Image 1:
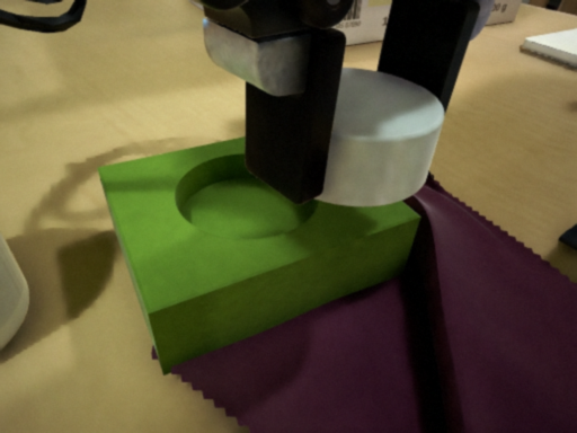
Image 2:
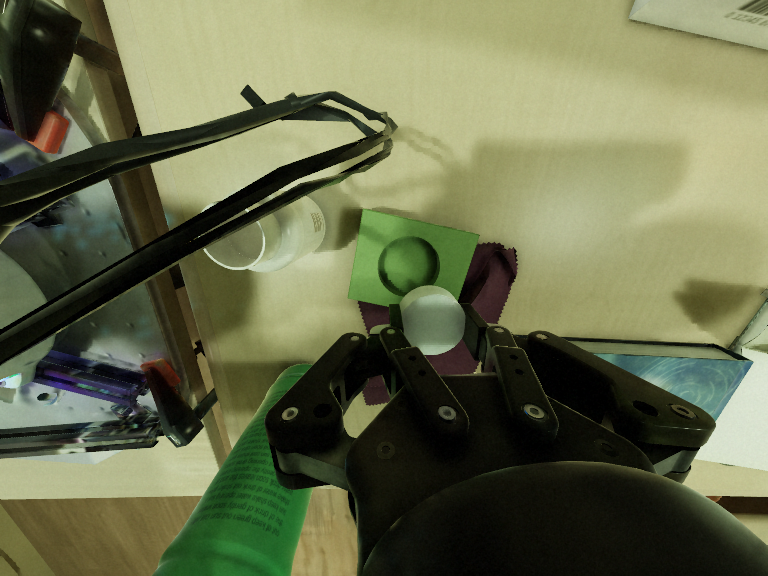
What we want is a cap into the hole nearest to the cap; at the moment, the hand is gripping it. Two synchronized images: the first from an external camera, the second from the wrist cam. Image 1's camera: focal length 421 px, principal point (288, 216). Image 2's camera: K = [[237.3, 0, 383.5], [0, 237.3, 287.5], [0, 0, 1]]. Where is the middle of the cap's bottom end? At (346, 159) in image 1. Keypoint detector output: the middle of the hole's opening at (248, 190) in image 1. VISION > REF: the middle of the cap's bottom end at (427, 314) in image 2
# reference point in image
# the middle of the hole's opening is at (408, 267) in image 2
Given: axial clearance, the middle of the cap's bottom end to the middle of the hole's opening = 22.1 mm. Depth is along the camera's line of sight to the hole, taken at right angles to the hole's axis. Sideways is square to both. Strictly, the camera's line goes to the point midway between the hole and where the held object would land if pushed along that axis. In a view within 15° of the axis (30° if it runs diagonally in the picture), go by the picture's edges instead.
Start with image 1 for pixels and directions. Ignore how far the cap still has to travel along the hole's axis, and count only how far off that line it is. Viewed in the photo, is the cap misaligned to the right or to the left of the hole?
Right
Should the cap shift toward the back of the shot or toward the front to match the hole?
Toward the back
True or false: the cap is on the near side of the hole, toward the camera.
True
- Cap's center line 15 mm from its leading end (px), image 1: (354, 109)
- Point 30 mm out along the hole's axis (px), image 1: (247, 107)
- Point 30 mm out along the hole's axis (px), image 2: (412, 278)
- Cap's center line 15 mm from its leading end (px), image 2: (431, 324)
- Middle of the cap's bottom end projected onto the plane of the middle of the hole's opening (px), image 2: (423, 302)
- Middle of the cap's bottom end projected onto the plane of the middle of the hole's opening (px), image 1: (336, 220)
